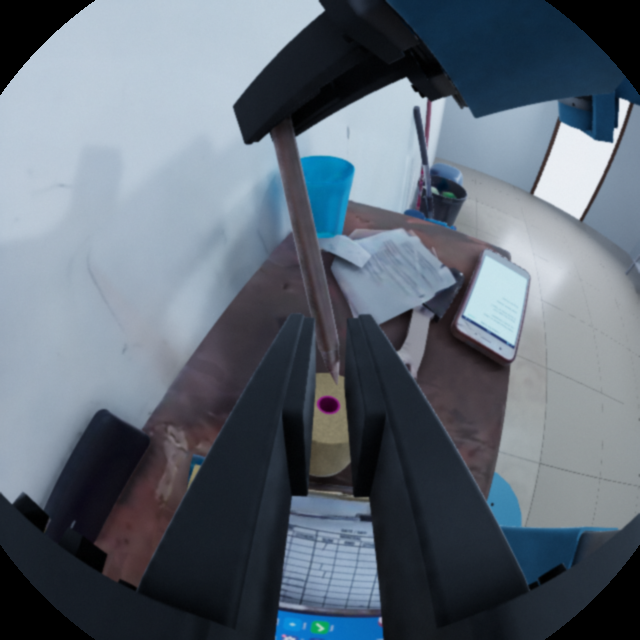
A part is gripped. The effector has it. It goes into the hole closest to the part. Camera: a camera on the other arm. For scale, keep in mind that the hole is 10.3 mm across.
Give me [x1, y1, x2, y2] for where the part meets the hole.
[280, 310, 400, 430]
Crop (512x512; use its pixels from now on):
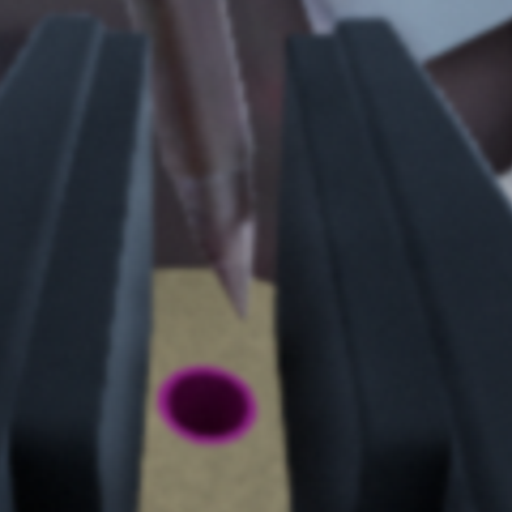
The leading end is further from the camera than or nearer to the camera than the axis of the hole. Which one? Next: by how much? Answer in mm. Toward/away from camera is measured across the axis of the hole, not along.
further, 0.8 mm
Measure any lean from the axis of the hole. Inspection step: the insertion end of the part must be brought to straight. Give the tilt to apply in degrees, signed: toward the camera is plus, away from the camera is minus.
-13°
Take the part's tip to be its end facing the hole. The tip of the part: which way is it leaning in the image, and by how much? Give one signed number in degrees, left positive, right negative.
-22°
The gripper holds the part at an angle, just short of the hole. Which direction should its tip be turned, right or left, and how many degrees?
Left, 22 degrees
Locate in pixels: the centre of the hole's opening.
[207, 404]
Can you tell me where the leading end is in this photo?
[243, 316]
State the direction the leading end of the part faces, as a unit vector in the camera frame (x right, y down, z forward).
[0.20, 0.93, 0.29]
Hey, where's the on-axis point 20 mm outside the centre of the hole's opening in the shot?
[233, 299]
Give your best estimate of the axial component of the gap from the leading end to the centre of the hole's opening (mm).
16.7 mm
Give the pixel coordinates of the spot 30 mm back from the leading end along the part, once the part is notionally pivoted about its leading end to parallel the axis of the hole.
[292, 116]
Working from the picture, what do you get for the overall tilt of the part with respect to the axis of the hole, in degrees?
25 degrees
